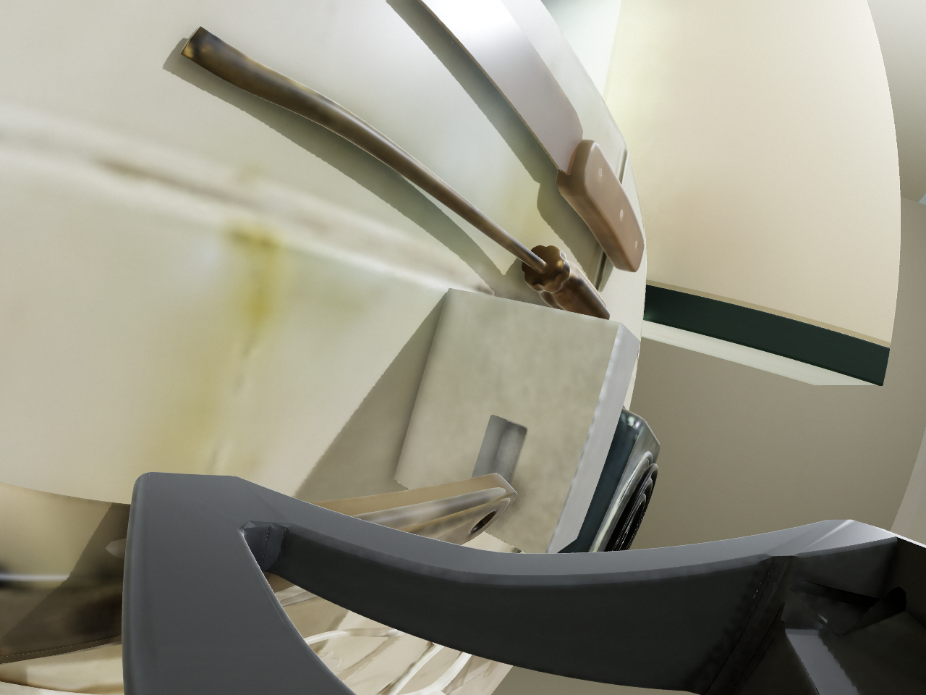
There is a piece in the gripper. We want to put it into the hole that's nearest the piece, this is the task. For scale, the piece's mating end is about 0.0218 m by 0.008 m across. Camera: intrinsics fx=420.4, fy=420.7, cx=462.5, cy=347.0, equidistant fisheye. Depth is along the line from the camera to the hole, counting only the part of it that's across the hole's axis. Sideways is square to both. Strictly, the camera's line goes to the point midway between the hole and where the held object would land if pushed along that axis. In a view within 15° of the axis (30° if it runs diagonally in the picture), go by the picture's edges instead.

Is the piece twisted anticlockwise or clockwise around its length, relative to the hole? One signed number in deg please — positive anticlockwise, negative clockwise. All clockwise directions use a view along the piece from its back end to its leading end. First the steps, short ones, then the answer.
Across its leading end, its midline runs from [484, 495] to [502, 514]
Matched to the hole, that would run from [482, 500] to [504, 510]
So it's rolled about 23° clockwise
Answer: -23
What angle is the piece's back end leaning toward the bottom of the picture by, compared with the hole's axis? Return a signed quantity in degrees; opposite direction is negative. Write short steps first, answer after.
Leading end at [493, 505]
50 mm back along its center line: [385, 533]
If it were straight, that would be at [366, 537]
The difference has a component of 3.1 px toward the top of the picture
At about 4.97 px/mm, that's 3.1 / 4.97 = 0.6 mm
Its back end leans asin(0.6 / 50) = 1° that way, so its leading end points toward the bottom of the picture
Answer: -1
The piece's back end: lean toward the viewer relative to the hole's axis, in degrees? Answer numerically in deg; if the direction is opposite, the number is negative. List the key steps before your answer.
If it were straight, the piece would be seen about 32° from end-on
It's seen about 25° from end-on
Its back end leans 32 - 25 = 7° toward the viewer, so its leading end points away from the viewer
Answer: 7
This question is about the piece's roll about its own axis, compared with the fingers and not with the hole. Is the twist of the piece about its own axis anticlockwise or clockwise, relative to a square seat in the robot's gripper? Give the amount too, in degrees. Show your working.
Across its leading end, its midline runs from [484, 495] to [502, 514]
Square in the fingers, that would run from [482, 499] to [504, 510]
So it's rolled about 22° clockwise
Answer: clockwise, 22°
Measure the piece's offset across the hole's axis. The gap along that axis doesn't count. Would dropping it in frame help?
No
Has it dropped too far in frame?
Yes
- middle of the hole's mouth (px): [496, 462]
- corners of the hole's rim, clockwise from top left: [491, 413], [528, 427], [500, 510], [466, 493]
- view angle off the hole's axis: 30°
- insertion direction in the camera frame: [0.56, 0.16, 0.81]
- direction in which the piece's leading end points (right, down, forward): [0.47, 0.21, 0.86]
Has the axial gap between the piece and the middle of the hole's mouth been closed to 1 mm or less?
no
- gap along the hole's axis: 5.8 mm
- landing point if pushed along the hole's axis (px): [502, 502]
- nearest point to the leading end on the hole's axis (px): [486, 463]
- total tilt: 6°
